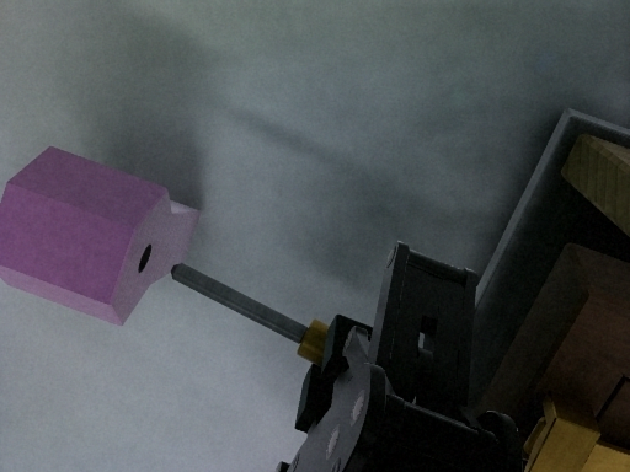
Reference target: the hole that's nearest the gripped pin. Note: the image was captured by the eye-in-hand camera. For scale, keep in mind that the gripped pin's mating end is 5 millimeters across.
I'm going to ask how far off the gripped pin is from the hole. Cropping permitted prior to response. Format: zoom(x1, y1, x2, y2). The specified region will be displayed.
zoom(100, 160, 310, 370)
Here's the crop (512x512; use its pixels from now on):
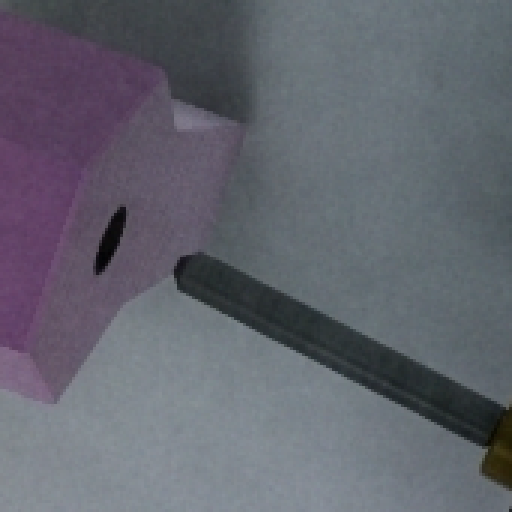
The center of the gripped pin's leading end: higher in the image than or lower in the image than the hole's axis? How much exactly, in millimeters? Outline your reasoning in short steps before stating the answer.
Leading end at (177, 264), hole at (110, 240)
Gap along the axis ≈ 8.3 mm
Pushed straight in, it lands at (106, 238)
Its miss has a component of 0.5 px toward the top of the picture
Scale that way ≈ 9.23 px/mm
Offset = 0.5 / 9.23 = 0.1 mm
=> Higher, 0.1 mm
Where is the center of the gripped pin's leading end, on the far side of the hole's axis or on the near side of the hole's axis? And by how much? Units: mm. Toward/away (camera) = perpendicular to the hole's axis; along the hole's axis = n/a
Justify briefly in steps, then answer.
Leading end at (177, 264), hole at (110, 240)
Gap along the axis ≈ 8.3 mm
Pushed straight in, it lands at (106, 238)
Its miss has a component of 3.9 px to the near side
Scale that way ≈ 2.21 px/mm
Offset = 3.9 / 2.21 = 1.8 mm
=> Near side, 1.8 mm
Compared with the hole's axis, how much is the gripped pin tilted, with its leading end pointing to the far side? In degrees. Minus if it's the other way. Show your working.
If it were straight, the gripped pin would be seen about 79° from end-on
It's seen about 77° from end-on
Its back end leans 79 - 77 = 2° to the near side, so its leading end points to the far side
=> 2
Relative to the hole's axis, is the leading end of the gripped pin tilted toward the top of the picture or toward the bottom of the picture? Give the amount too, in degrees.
Up, 7°
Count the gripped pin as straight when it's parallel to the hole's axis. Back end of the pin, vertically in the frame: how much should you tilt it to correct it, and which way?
7°, up
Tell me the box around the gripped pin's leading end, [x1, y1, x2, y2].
[165, 244, 189, 285]
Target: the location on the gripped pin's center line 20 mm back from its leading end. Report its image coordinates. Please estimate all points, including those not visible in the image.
(341, 348)
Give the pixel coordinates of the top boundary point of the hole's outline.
(122, 210)
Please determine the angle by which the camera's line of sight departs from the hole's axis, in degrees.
76°
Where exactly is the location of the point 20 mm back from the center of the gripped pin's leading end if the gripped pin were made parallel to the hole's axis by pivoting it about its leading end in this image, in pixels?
(350, 328)
